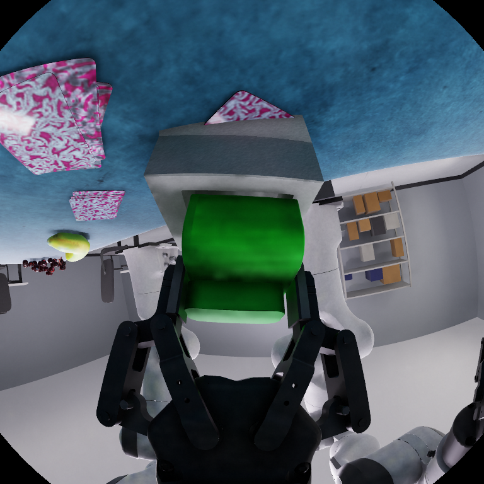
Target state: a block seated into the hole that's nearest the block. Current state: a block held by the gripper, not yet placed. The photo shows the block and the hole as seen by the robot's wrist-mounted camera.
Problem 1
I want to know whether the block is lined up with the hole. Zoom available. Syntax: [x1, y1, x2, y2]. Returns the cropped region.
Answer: [130, 110, 370, 350]
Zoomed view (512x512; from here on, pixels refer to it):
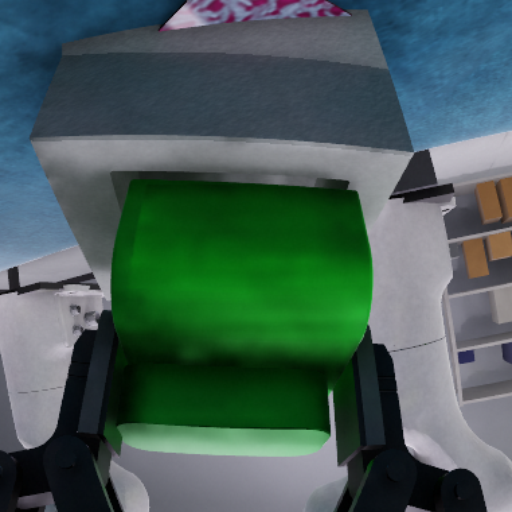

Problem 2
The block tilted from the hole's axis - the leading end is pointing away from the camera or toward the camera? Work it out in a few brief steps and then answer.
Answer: If it were straight, the block would be seen about 62° from end-on
It's seen about 51° from end-on
Its back end leans 62 - 51 = 11° toward the camera, so its leading end points away from the camera
Answer: away

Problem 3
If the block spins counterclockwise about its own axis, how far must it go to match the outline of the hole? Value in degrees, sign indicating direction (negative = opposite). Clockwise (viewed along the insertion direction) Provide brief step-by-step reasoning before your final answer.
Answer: Across its leading end, its midline runs from [142, 253] to [334, 262]
Matched to the hole, that would run from [142, 252] to [334, 263]
So it's rolled about 1° counterclockwise
Answer: -1

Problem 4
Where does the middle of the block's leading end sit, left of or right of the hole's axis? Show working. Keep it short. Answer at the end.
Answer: Leading end at [239, 257], hole at [226, 237]
Gap along the axis ≈ 7.4 mm
Pushed straight in, it lands at [239, 237]
Its miss has a component of 13.3 px right
Scale that way ≈ 3.12 px/mm
Offset = 13.3 / 3.12 = 4.3 mm
Answer: right

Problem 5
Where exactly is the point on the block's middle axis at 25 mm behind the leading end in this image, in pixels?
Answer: [237, 327]

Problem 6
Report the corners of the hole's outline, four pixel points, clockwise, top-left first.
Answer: [109, 170], [350, 180], [304, 284], [140, 278]

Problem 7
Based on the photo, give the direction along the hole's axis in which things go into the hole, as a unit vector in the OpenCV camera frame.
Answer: [0.01, -0.91, 0.42]

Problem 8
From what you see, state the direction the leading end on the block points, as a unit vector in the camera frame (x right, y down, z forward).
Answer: [0.02, -0.81, 0.59]

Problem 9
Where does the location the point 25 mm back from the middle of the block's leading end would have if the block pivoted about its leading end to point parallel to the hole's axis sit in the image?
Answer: [238, 334]
